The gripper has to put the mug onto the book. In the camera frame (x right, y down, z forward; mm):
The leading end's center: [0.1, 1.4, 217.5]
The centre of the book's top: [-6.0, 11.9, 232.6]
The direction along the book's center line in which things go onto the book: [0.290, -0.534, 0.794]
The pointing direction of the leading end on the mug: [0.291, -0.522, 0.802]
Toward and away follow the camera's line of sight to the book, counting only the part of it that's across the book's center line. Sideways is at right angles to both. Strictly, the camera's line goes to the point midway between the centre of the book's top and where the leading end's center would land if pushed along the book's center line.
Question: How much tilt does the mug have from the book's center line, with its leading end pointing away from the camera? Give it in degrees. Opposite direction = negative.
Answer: 1

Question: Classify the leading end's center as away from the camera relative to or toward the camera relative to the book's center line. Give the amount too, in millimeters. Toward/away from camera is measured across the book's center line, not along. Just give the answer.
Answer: Toward, 18.8 mm

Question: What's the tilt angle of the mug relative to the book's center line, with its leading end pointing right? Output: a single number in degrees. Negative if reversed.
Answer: 0

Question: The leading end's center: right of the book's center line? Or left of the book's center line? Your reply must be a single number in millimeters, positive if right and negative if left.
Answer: 0.5
